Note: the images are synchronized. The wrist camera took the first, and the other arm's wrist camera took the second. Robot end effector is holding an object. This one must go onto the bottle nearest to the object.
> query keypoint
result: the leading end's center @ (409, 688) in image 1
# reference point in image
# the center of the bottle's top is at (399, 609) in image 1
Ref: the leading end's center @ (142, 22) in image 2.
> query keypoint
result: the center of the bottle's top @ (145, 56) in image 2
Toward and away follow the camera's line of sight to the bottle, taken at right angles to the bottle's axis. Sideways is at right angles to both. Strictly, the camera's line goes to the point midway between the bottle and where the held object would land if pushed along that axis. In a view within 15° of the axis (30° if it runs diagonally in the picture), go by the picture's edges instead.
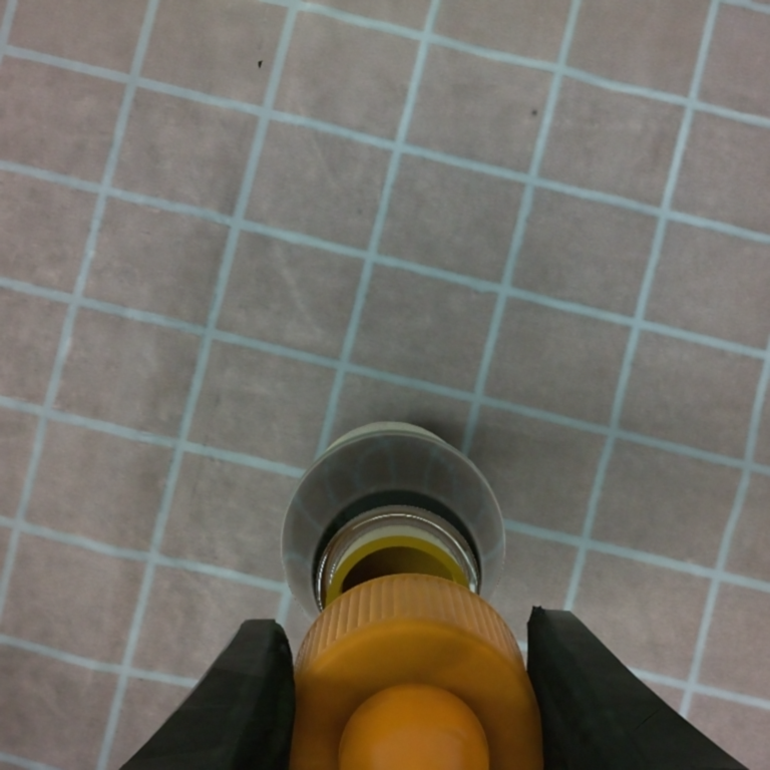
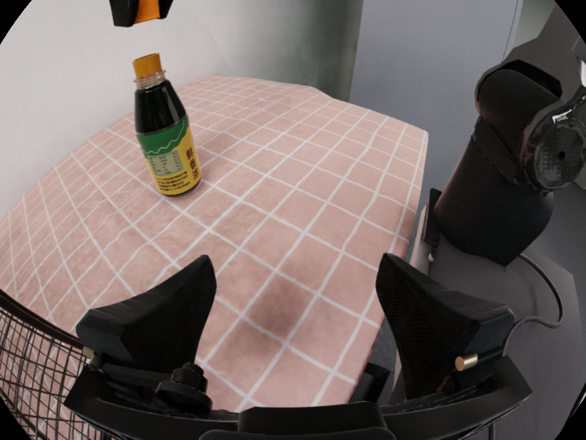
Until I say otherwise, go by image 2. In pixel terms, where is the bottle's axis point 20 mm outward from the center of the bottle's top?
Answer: (141, 36)

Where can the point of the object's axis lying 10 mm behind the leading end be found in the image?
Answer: (141, 11)

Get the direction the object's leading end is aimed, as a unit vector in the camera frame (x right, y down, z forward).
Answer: [-0.09, 0.63, 0.77]

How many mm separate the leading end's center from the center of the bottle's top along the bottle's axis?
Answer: 32.6 mm

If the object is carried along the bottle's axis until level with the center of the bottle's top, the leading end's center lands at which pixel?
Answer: (147, 56)

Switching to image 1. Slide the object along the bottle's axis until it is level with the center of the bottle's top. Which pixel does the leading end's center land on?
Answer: (402, 624)

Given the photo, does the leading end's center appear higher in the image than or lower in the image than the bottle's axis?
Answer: Lower

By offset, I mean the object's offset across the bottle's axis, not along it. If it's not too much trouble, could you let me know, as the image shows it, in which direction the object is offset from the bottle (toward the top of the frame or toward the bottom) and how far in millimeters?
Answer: Toward the bottom of the frame, 2.5 mm

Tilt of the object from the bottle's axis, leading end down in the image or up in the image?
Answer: Up

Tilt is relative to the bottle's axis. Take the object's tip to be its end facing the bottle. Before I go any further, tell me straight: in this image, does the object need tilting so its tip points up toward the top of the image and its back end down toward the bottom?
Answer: No

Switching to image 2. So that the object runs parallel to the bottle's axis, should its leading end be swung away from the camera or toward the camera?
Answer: Toward

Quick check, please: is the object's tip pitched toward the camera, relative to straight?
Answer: No
